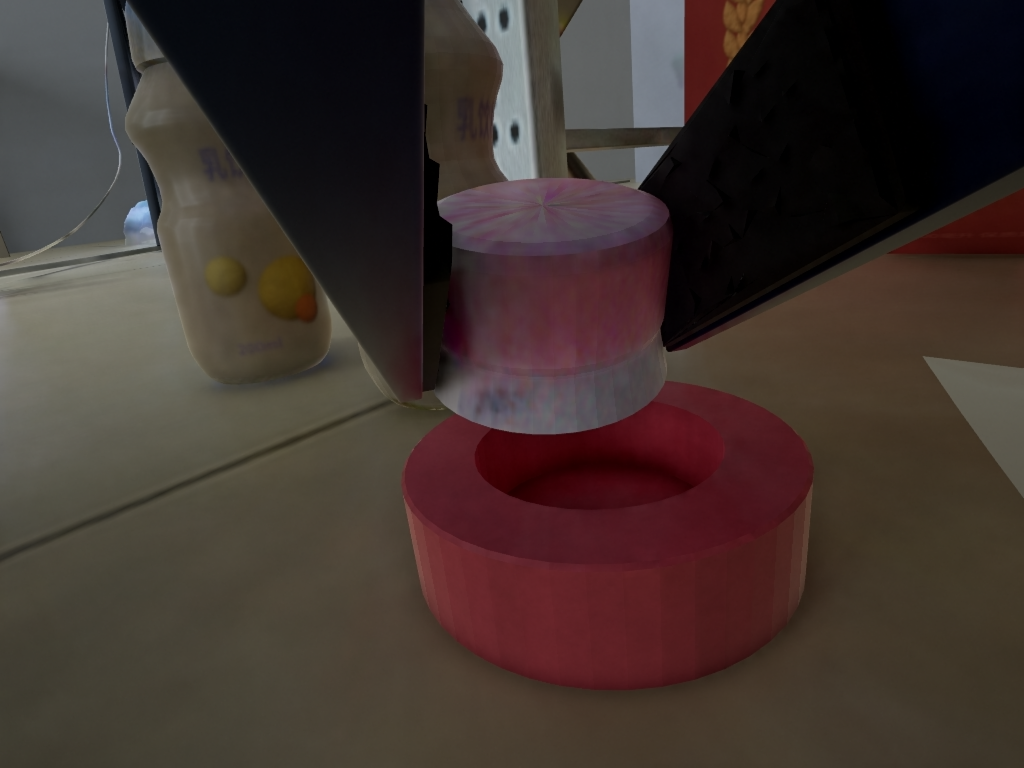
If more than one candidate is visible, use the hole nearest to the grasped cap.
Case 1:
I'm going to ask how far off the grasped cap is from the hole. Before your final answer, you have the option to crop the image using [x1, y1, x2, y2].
[330, 30, 860, 560]
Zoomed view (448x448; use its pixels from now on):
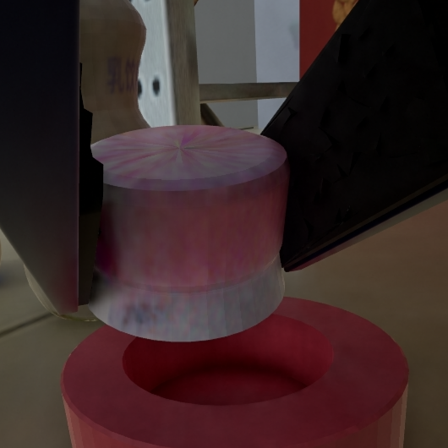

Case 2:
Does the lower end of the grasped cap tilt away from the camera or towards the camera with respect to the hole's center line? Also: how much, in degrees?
Away, 14°

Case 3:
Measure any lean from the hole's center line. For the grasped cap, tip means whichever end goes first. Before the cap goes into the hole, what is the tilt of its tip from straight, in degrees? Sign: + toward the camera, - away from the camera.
-14°

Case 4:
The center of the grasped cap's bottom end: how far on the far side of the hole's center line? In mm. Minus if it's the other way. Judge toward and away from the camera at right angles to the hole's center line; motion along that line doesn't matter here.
0

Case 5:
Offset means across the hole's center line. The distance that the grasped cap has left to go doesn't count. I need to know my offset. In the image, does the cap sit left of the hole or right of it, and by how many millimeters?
Left of it, 7 mm

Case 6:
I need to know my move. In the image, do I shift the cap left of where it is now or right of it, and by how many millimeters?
Right of it, 7 mm

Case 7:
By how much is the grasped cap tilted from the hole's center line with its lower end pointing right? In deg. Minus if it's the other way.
-4

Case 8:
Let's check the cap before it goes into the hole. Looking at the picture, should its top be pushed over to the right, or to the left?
Left

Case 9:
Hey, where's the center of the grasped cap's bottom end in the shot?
[182, 279]

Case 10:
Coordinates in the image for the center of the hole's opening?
[224, 348]

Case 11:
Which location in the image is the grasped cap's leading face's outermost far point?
[183, 235]

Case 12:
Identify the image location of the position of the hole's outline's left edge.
[122, 355]

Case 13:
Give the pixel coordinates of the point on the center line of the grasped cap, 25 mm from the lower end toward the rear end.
[180, 150]

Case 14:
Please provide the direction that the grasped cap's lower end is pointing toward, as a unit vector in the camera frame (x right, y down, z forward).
[0.05, 0.83, 0.55]

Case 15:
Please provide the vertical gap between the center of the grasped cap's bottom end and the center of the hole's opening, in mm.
15 mm

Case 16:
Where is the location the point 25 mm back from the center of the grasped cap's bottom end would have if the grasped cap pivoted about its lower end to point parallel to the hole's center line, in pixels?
[169, 145]

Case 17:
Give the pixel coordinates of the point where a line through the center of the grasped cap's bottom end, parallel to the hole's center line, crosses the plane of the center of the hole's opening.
[188, 350]
